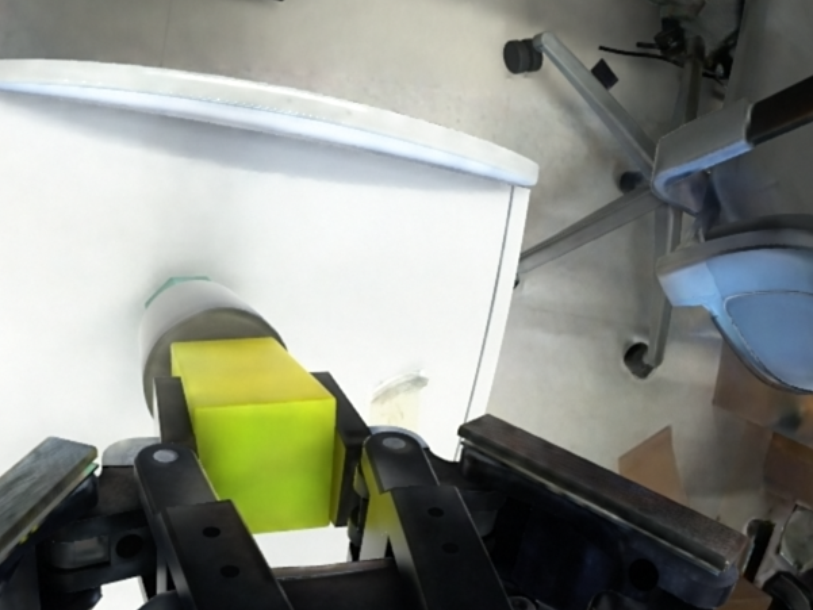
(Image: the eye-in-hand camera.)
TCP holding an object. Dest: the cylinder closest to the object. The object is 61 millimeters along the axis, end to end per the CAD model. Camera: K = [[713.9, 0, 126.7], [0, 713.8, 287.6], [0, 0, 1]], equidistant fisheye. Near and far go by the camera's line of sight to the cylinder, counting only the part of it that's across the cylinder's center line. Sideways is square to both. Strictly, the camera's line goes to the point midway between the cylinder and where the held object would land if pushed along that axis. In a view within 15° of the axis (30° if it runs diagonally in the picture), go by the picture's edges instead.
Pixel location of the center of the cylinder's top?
(220, 384)
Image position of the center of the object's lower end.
(223, 390)
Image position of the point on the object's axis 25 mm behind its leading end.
(238, 417)
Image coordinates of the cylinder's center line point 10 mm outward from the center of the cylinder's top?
(225, 394)
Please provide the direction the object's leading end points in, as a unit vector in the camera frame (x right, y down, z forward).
[-0.02, -0.14, 0.99]
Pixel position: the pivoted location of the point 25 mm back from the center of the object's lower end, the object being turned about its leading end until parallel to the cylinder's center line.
(237, 418)
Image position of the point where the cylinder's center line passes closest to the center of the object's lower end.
(220, 384)
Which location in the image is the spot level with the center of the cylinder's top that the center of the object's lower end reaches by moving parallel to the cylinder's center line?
(223, 389)
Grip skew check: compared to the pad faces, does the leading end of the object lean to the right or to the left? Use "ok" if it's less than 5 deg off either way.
ok
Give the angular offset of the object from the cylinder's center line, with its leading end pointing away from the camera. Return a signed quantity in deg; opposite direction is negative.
0
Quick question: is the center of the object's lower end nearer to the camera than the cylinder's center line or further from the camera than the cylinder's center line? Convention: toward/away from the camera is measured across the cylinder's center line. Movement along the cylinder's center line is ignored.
further
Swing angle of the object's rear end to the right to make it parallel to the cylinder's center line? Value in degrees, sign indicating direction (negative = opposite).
0
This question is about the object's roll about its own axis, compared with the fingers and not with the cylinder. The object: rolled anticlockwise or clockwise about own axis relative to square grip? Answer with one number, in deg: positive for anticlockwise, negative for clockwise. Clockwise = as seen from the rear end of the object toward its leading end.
1
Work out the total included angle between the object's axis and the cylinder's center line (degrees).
0 deg
